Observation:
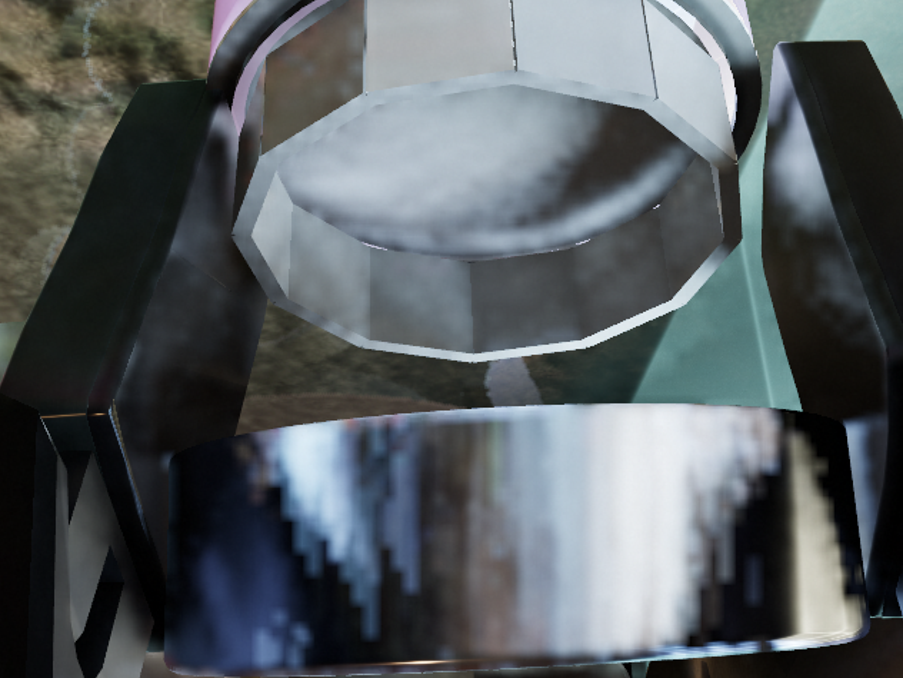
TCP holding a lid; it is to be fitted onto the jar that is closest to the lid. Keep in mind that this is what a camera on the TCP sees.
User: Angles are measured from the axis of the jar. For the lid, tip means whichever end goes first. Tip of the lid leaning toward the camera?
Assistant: Yes
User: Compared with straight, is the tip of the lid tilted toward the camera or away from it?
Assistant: The tip is tilted 19° toward the camera.
